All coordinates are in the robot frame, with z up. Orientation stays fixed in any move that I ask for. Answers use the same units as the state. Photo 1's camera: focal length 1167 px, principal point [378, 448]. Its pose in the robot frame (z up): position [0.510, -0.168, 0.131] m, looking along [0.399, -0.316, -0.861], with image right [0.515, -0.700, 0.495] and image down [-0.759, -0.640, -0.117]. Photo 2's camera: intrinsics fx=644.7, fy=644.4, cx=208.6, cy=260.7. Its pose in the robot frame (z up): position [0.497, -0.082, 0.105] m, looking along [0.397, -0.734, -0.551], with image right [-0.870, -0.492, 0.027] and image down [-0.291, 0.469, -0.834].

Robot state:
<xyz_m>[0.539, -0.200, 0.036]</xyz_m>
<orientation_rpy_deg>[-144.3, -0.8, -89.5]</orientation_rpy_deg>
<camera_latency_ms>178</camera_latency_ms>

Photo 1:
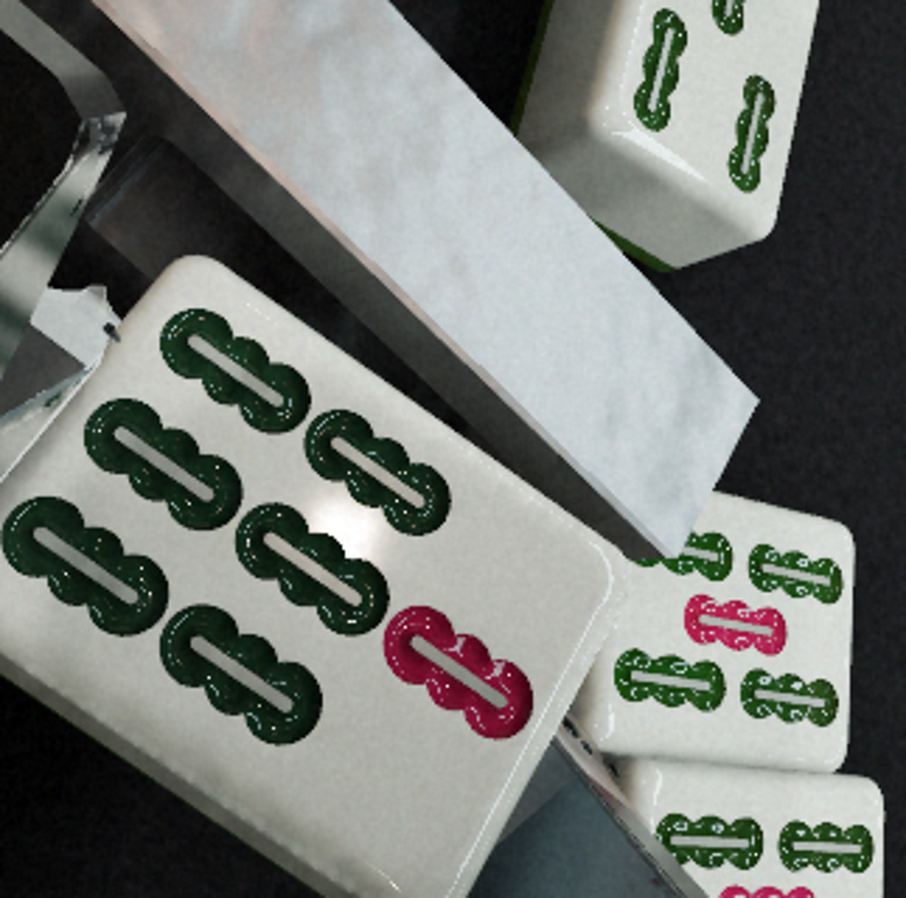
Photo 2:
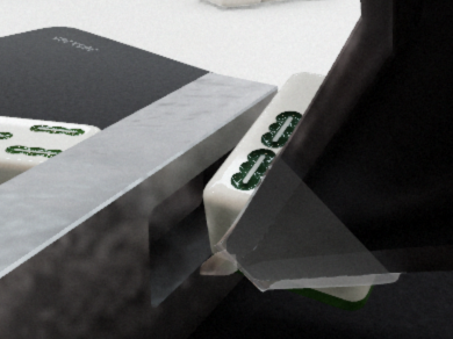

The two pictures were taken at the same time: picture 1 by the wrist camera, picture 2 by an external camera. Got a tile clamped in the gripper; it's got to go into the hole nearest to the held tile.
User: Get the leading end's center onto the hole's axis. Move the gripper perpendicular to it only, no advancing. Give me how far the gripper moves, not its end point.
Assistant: [0.000, 0.009, -0.010]
